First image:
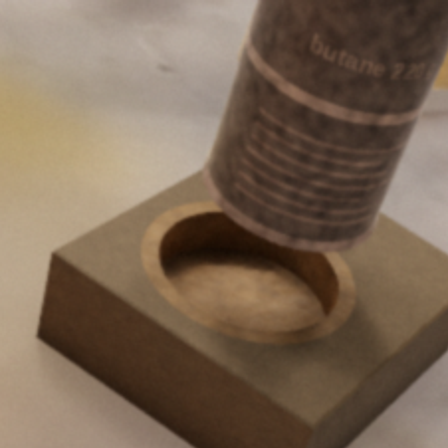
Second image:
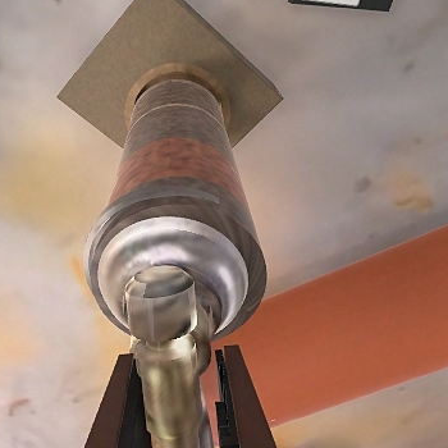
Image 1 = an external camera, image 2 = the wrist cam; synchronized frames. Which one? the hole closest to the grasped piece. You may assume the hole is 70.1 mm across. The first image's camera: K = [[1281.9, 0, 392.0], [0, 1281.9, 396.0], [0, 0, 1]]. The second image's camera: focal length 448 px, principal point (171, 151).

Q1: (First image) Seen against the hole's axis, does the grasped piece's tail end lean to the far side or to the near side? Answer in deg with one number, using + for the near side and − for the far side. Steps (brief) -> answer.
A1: Leading end at (290, 195)
50 mm back along its center line: (333, 78)
If it were straight, that would be at (328, 77)
The difference has a component of 0.5 px to the far side
At about 1.4 px/mm, that's 0.5 / 1.4 = 0.4 mm
Its tail end leans asin(0.4 / 50) = 0° that way
So: 0

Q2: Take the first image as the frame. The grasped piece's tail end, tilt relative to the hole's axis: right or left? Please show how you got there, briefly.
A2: Leading end at (290, 195)
50 mm back along its center line: (333, 78)
If it were straight, that would be at (328, 77)
The difference has a component of 5.1 px right
At about 2.96 px/mm, that's 5.1 / 2.96 = 1.7 mm
Its tail end leans asin(1.7 / 50) = 2° that way, so its leading end points left
So: right

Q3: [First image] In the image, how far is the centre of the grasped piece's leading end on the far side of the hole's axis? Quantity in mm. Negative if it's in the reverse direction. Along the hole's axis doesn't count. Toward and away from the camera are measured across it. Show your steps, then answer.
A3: The first image: leading end at (290, 195), hole at (250, 268)
The second image: leading end at (176, 124), hole at (177, 115)
Let g be the gap along the axis, d the offset away from the first image's camera, and s the offset to the right in the first image
s ≈ 5.7 mm
In the first image it looks 29.8 mm out along the axis: 0.8 g + 0.6 d = 29.8
In the second image it looks -0.4 mm across the axis (right is positive): -0.95 d + 0.3 s = -0.4
Solving: g = 35.6 mm, d = 2.2 mm
So: 2.2
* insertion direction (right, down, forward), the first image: [-0.31, 0.70, 0.64]
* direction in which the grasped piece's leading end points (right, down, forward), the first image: [-0.35, 0.70, 0.63]
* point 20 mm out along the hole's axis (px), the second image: (177, 124)
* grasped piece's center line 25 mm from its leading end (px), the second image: (177, 137)
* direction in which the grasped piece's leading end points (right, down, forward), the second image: [0.01, -0.39, 0.92]
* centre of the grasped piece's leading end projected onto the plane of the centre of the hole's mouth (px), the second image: (176, 107)
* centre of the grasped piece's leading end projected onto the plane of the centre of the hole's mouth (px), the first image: (266, 270)
